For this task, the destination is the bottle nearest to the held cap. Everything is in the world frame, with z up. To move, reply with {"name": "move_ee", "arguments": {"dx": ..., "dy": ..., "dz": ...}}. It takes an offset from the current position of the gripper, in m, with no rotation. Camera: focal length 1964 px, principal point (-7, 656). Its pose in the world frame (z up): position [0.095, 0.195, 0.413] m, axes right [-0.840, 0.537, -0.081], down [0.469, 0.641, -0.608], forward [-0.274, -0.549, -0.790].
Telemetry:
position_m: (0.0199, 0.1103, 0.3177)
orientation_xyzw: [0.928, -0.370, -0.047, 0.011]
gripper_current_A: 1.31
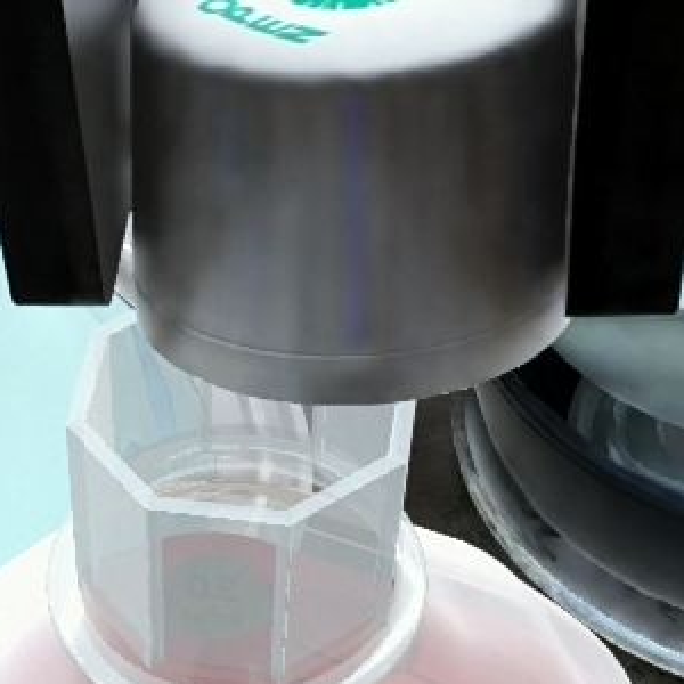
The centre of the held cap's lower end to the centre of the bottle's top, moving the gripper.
{"name": "move_ee", "arguments": {"dx": 0.0084, "dy": -0.0020, "dz": -0.0066}}
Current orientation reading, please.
[0.928, -0.370, -0.047, 0.011]
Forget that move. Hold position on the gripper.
{"name": "move_ee", "arguments": {"dx": 0.0000, "dy": 0.0000, "dz": 0.0000}}
